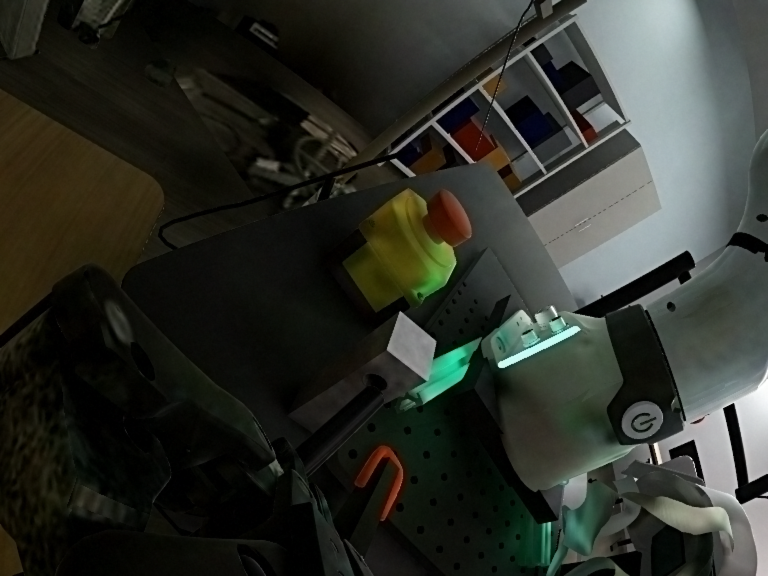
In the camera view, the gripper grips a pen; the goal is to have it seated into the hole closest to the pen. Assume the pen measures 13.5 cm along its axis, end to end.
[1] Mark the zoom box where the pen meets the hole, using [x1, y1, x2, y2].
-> [290, 350, 420, 480]
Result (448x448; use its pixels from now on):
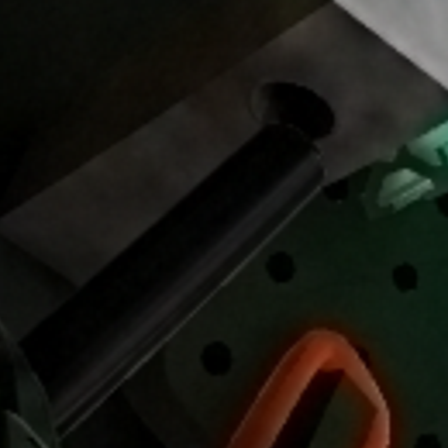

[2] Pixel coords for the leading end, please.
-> [297, 151]

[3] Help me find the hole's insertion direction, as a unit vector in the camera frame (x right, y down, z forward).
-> [0.24, -0.56, 0.79]

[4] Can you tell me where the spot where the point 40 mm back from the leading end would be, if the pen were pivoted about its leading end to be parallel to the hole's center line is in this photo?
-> [204, 419]

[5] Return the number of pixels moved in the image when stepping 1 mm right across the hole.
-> 7.6

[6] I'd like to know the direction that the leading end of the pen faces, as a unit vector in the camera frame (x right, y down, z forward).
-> [0.56, -0.36, 0.75]

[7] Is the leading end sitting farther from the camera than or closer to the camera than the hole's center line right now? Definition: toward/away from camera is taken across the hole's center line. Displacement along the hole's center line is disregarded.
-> Farther

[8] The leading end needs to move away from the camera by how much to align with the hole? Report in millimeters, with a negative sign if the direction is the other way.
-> -1.1

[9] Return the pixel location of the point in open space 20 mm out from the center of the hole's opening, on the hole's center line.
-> [249, 232]

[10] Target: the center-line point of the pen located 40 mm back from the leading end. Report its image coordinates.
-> [90, 345]

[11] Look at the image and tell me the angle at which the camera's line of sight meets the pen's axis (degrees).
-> 53°

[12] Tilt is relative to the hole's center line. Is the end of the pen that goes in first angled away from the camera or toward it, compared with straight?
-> away

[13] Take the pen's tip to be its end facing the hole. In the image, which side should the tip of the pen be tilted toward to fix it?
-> Left

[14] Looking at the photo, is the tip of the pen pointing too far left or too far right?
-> It's pointing too far right.

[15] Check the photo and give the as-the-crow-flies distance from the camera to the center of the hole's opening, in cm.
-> 16.8 cm

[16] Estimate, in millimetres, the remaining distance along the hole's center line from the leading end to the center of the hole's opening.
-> 5.1 mm

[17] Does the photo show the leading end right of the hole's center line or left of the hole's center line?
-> Right

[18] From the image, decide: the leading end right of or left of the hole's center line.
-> Right

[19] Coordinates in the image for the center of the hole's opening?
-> [292, 111]

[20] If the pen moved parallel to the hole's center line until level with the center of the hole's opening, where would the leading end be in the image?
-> [307, 122]
